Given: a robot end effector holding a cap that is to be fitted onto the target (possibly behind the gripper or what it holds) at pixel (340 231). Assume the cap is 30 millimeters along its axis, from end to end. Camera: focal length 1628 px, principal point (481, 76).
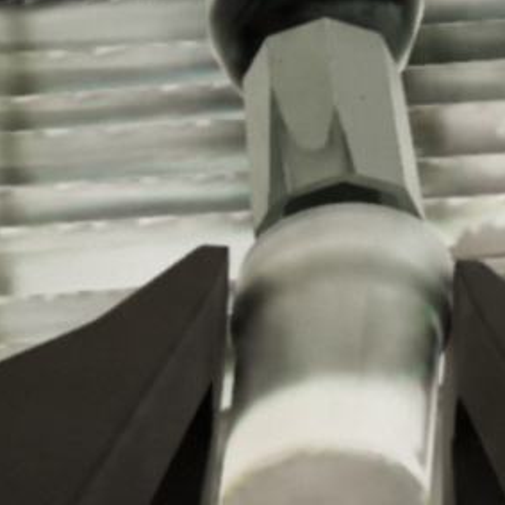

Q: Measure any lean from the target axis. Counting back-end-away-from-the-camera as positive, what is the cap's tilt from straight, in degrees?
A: -6.4 degrees
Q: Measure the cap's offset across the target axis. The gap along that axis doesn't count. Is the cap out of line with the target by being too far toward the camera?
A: No
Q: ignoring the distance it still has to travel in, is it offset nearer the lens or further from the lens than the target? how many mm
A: further from the lens, 3 mm
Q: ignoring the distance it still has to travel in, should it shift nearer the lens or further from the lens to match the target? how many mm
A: nearer the lens, 3 mm
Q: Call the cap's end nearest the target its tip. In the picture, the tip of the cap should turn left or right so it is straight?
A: left
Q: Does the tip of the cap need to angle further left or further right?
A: Further left
